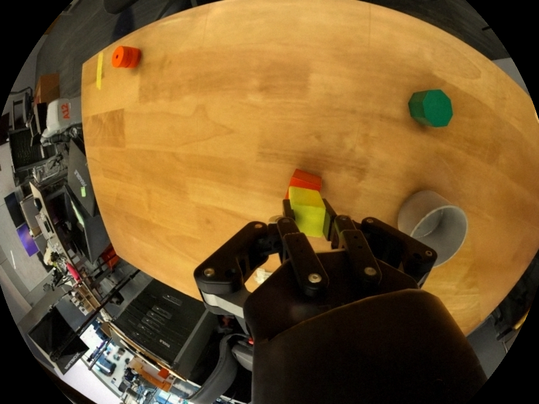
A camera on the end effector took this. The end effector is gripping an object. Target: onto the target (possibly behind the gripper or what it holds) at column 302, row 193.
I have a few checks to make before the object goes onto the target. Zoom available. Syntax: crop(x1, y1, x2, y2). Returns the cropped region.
crop(260, 150, 360, 250)
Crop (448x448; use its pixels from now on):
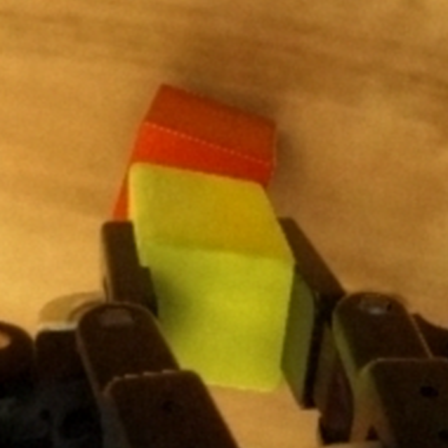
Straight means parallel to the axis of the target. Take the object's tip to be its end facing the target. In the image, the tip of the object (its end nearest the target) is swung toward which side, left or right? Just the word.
left
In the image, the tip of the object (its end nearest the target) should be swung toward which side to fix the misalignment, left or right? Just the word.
right
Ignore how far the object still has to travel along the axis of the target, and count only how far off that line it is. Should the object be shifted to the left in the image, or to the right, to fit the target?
It should be shifted to the left.
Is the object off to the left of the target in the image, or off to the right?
It's off to the right.
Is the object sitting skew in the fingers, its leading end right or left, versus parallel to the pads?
Right
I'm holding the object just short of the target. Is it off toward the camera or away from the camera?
It's off toward the camera.
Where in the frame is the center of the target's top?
[190, 194]
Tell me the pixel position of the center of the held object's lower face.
[193, 232]
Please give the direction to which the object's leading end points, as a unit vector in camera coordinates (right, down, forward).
[0.02, -0.47, 0.88]
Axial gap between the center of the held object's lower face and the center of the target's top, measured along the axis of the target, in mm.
23.3 mm
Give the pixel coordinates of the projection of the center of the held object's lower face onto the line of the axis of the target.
[178, 236]
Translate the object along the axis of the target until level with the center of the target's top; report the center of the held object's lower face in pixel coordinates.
[204, 190]
